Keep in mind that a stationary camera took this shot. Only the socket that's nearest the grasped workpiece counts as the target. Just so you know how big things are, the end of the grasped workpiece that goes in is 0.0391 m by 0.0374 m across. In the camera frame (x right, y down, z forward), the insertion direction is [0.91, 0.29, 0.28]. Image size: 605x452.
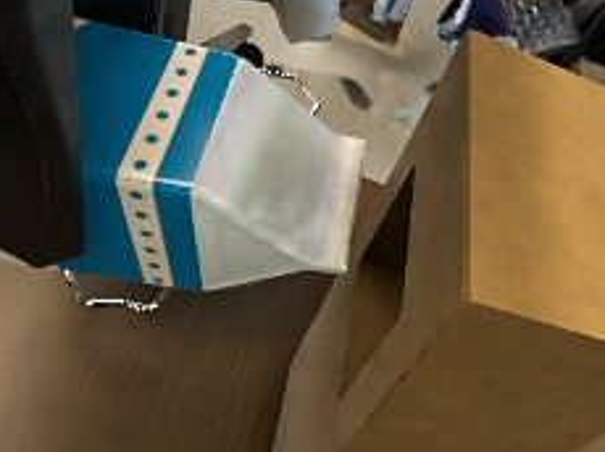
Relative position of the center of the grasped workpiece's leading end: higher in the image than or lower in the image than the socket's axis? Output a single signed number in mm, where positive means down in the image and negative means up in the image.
-16
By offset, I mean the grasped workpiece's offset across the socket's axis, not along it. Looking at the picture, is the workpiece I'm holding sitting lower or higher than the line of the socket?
higher
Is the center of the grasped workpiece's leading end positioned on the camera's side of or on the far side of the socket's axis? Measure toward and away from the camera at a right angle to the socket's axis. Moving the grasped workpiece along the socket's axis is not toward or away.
Far side
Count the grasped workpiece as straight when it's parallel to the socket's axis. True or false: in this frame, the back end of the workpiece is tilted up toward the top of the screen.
False
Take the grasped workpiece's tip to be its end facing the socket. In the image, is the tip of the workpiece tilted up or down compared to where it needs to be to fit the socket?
up
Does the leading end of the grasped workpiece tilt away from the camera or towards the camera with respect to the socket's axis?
Towards
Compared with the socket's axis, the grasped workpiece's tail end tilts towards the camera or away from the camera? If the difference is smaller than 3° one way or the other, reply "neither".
Away
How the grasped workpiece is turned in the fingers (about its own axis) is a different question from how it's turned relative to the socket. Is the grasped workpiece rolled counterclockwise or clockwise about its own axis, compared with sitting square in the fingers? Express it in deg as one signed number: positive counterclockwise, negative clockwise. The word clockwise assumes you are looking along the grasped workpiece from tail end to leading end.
-7
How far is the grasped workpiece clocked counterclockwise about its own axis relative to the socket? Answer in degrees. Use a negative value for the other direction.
-7
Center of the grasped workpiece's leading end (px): (357, 203)
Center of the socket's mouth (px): (375, 283)
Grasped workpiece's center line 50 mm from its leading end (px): (128, 159)
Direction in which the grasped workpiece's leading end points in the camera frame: [0.97, 0.18, 0.18]
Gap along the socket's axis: 7 mm
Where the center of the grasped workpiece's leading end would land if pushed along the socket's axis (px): (386, 212)
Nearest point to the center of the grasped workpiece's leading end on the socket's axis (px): (344, 274)
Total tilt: 9°
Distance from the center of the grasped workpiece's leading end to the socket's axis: 20 mm
